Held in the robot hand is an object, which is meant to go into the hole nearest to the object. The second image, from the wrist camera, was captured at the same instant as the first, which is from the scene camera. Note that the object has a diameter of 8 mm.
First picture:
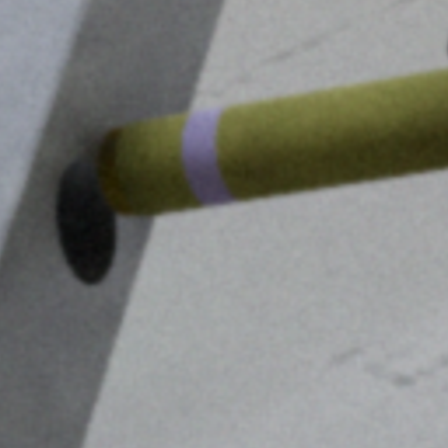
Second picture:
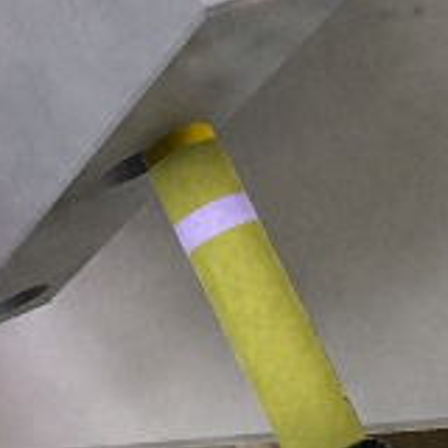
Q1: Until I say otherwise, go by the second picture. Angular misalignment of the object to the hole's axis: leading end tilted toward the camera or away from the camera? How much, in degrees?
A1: 2° away
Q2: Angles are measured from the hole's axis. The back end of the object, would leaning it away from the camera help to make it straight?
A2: Yes
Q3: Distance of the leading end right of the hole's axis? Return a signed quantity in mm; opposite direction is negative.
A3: 4.3
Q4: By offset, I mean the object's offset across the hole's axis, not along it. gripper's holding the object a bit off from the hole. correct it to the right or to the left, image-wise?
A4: to the left
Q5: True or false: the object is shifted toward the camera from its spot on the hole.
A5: True
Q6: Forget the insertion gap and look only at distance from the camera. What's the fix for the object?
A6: Move it away from the camera.
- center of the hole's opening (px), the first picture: (86, 221)
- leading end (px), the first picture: (116, 173)
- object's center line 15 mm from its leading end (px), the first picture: (280, 146)
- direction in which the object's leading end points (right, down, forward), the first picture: [-0.87, 0.11, 0.48]
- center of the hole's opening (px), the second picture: (140, 163)
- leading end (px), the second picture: (175, 139)
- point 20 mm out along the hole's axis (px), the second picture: (230, 335)
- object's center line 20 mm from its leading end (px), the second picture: (263, 318)
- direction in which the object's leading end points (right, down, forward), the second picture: [-0.44, -0.88, 0.15]
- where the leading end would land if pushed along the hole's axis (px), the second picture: (172, 134)
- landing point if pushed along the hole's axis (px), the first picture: (111, 174)
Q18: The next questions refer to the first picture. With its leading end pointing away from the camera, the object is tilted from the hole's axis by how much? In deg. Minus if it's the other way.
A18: 1
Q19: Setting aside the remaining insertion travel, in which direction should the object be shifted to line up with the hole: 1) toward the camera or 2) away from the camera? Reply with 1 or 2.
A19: 1
